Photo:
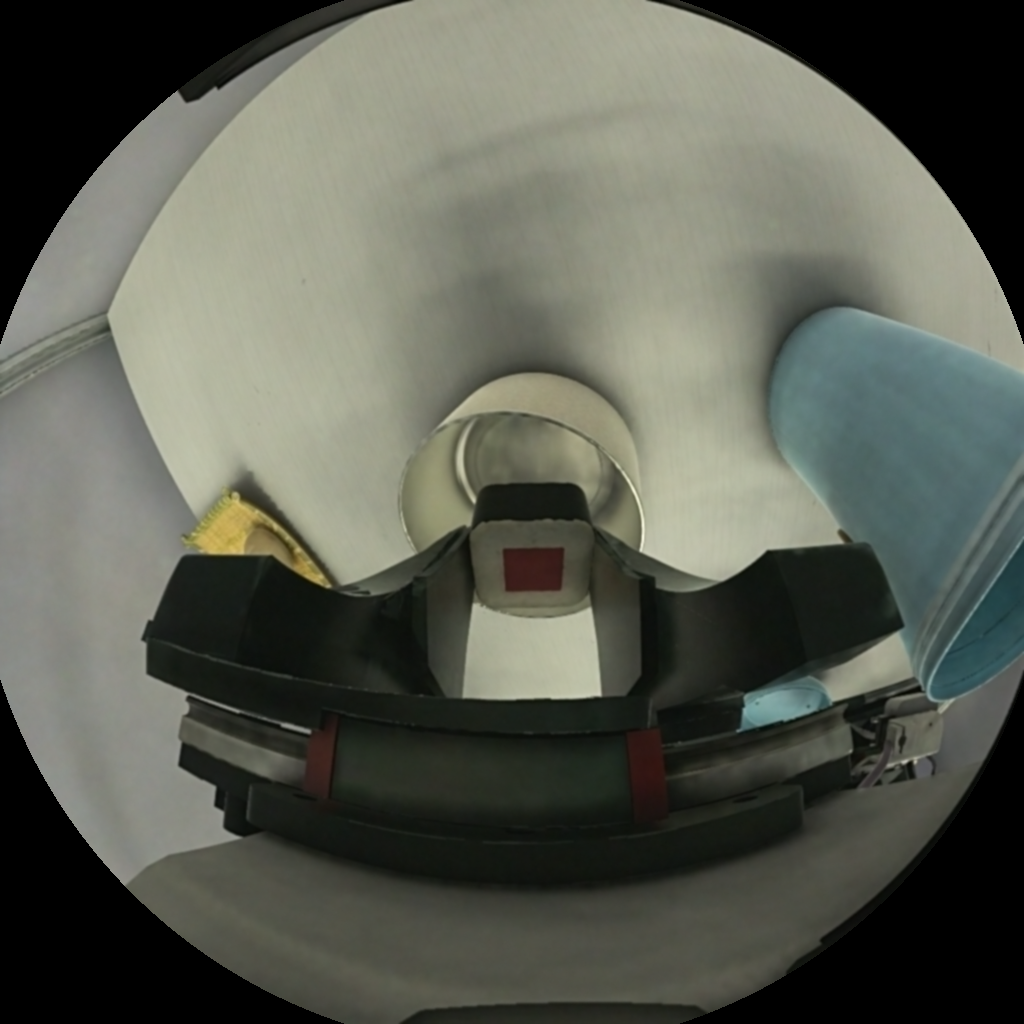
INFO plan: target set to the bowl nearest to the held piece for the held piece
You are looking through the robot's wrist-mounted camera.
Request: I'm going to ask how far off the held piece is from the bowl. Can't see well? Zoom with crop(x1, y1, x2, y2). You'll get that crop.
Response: crop(270, 200, 840, 770)
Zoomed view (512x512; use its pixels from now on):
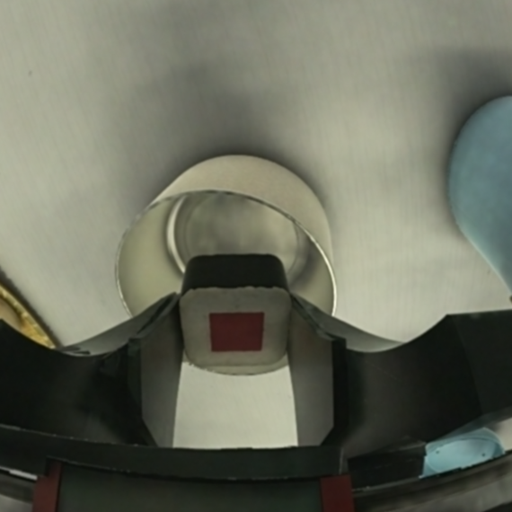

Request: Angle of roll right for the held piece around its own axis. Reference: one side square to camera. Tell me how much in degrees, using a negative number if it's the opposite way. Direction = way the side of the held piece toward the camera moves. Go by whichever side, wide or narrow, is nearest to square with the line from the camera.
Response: 1.3

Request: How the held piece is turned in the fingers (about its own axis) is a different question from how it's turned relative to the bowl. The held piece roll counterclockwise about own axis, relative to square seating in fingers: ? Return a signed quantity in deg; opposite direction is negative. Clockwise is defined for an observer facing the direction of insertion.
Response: -1.3

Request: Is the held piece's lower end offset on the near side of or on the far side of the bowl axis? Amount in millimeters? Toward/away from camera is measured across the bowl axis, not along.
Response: Near side, 14.6 mm

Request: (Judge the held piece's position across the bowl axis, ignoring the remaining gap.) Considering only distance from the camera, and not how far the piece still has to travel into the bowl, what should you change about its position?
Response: Move it farther from the camera

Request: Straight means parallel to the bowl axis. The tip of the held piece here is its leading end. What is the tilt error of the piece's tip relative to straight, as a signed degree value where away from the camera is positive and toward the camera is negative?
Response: +3.6°

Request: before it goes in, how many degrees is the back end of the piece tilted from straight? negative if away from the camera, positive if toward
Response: +3.6°

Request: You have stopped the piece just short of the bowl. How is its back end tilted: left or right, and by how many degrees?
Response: Right, 11.3°

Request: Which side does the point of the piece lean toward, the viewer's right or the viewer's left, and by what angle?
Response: The viewer's left, 11.3°
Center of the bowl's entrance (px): [219, 300]
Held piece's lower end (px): [234, 293]
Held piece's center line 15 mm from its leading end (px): [235, 315]
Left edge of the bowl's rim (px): [117, 265]
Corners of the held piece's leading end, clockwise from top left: [183, 253], [285, 251], [278, 327], [191, 328]
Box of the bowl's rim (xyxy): [117, 193, 332, 374]
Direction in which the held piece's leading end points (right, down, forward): [0.02, -0.56, 0.83]
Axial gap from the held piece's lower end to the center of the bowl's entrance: 8.9 mm
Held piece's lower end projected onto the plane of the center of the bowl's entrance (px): [238, 282]
